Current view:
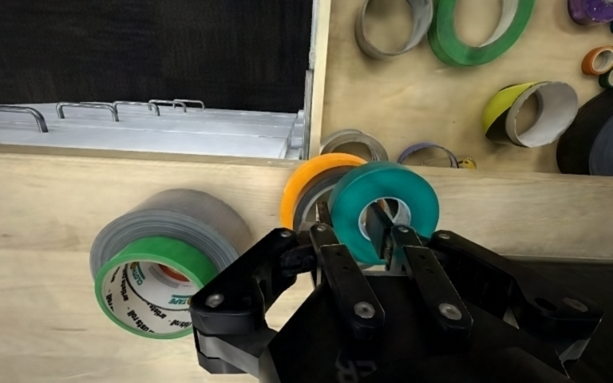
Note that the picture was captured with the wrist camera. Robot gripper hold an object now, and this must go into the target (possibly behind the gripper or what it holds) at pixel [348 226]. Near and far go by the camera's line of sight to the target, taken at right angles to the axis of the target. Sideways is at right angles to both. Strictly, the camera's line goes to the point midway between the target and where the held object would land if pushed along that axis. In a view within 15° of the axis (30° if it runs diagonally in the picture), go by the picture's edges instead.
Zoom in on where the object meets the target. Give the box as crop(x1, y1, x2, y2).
crop(240, 50, 490, 300)
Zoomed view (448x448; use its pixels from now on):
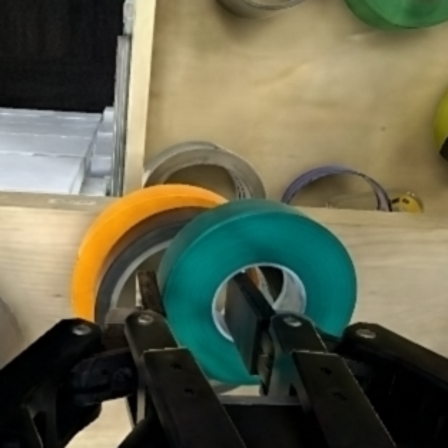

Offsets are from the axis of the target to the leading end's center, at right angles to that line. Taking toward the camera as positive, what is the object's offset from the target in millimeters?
15 mm
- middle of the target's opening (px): (194, 317)
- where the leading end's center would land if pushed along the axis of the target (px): (234, 268)
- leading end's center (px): (244, 283)
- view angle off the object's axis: 30 degrees
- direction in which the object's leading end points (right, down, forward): [-0.01, -0.36, 0.93]
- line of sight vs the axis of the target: 31 degrees
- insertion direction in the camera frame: [-0.01, -0.36, 0.93]
